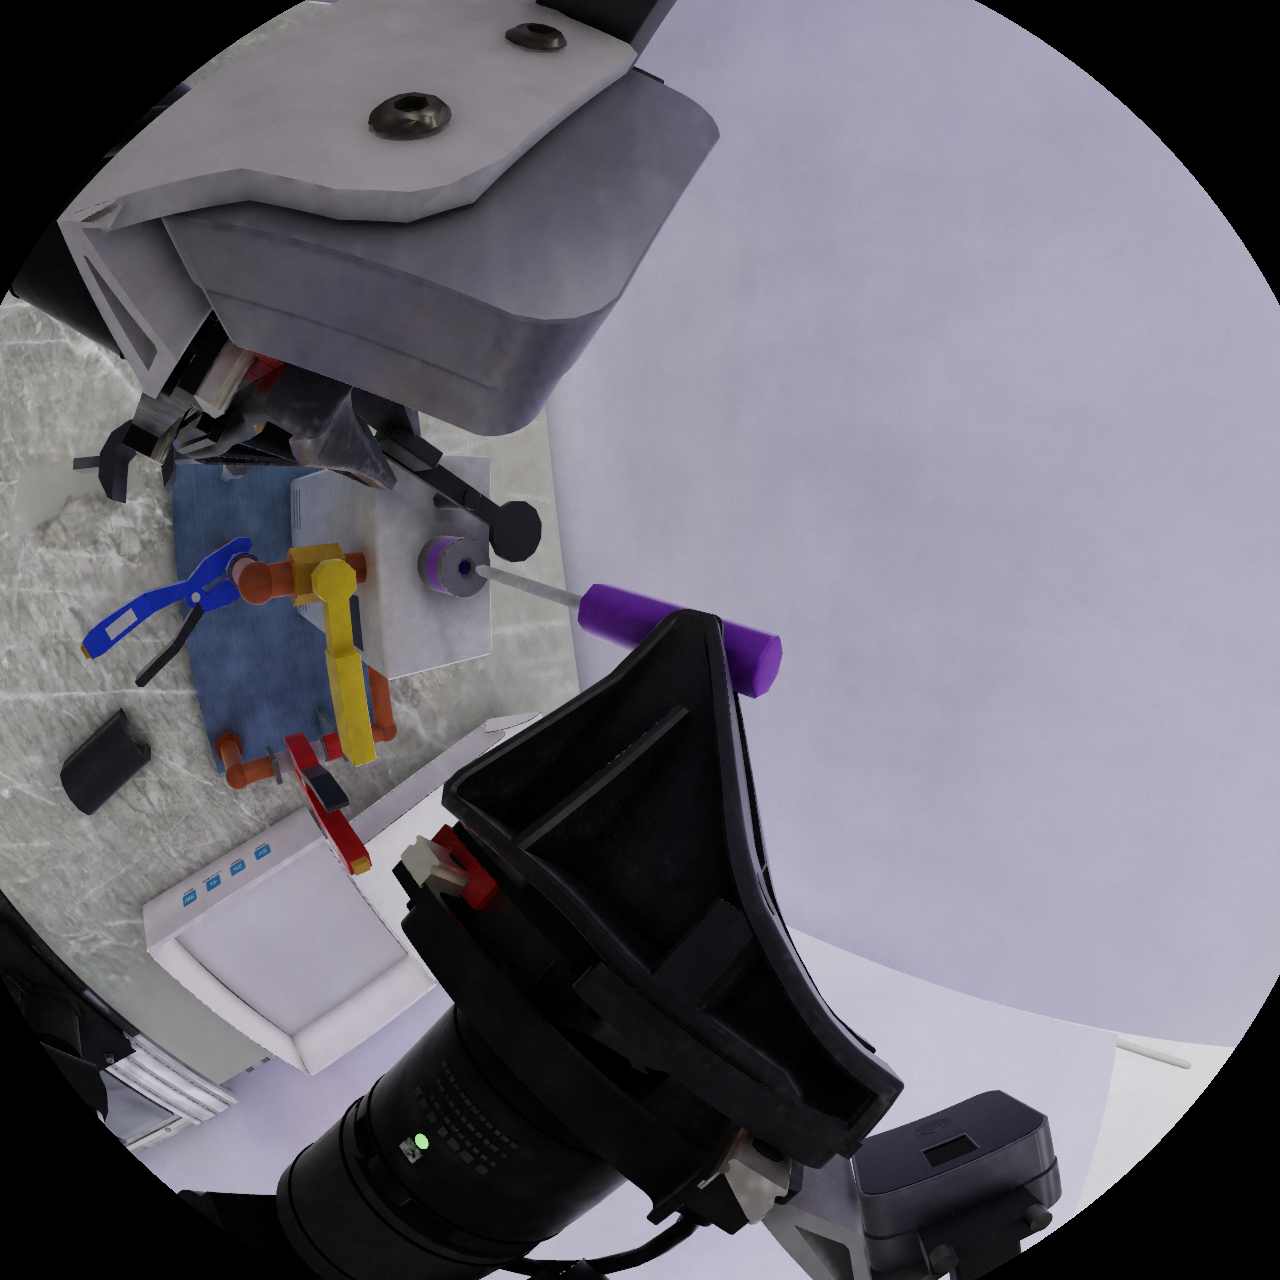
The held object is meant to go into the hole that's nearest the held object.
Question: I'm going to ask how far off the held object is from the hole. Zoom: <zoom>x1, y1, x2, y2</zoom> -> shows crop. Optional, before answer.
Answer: <zoom>420, 490, 550, 620</zoom>
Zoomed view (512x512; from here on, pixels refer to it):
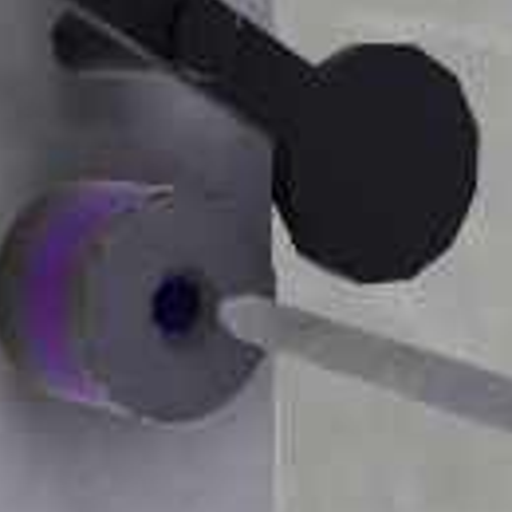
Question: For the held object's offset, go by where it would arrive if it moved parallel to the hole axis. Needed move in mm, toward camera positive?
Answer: -5.7 mm
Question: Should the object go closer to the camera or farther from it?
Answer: Farther
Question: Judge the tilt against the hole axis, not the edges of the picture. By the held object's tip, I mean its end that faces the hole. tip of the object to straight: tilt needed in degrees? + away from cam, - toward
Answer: +2°
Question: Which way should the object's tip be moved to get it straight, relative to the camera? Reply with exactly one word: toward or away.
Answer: away
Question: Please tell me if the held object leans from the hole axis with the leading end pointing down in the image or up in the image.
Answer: up
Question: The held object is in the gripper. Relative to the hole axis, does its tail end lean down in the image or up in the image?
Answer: down
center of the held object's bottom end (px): (227, 310)
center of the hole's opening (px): (182, 307)
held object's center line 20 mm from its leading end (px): (334, 346)
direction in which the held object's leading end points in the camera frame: [-0.78, -0.28, 0.56]
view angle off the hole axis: 32 deg
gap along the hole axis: 0.0183 m
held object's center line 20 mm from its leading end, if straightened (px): (332, 330)
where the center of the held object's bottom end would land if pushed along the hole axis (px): (143, 295)
